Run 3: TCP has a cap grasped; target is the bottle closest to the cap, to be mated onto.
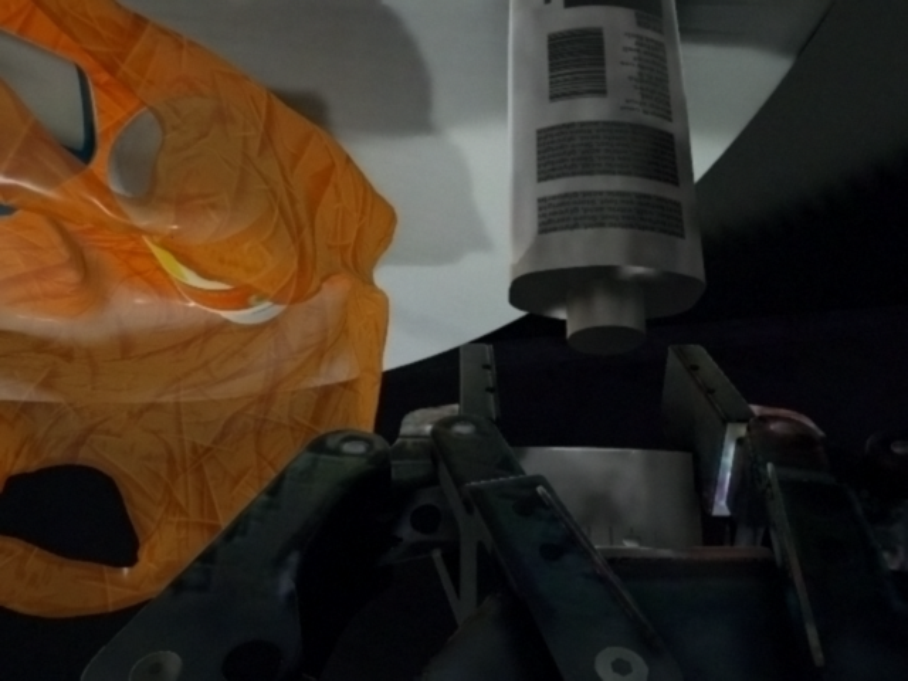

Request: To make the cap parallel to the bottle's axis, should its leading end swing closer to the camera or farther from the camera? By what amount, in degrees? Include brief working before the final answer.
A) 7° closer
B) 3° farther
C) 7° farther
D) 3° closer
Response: Leading end at (585, 454)
10 mm back along its center line: (586, 501)
If it were straight, that would be at (587, 500)
The difference has a component of 1.0 px farther from the camera
At about 0.81 px/mm, that's 1.0 / 0.81 = 1.2 mm
Its rear end leans asin(1.2 / 10) = 7° that way, so its leading end points closer to the camera
Answer: C
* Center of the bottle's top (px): (606, 340)
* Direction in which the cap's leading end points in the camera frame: [0.02, -0.96, 0.26]
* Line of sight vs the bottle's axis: 68°
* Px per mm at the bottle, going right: 4.4
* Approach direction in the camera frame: [0.03, -0.93, 0.38]
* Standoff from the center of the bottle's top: 26.9 mm
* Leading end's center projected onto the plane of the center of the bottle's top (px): (581, 341)
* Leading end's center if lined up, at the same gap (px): (612, 454)
